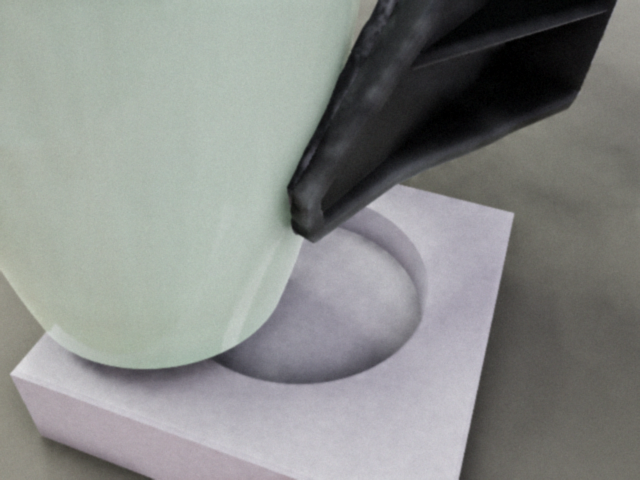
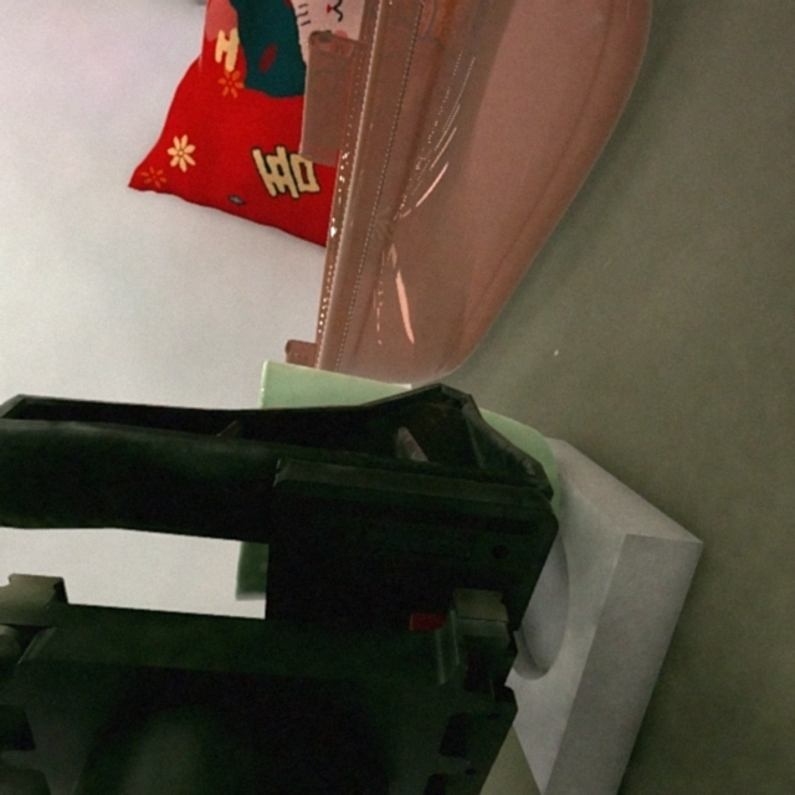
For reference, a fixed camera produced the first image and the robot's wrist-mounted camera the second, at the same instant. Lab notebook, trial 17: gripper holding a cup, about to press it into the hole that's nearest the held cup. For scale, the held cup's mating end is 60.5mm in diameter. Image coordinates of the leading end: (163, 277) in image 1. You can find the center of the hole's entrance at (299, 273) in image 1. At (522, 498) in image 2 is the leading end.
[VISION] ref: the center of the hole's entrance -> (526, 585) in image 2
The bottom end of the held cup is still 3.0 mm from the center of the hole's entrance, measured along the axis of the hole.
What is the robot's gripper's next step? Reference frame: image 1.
Tilt the cup's tail end 2.8° left and 4.0° closer to the camera, pivoting on its leading end. Move the cup 31.5 mm right. Then push it straight in.
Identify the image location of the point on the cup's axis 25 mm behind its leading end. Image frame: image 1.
(153, 187)
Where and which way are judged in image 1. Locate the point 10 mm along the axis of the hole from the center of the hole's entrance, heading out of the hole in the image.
(299, 243)
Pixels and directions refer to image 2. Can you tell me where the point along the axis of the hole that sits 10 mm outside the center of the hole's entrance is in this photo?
(500, 582)
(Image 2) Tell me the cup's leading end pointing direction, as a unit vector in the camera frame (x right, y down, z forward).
[0.96, 0.13, 0.25]
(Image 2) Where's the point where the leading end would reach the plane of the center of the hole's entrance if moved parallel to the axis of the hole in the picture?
(529, 499)
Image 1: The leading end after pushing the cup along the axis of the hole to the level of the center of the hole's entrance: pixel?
(165, 286)
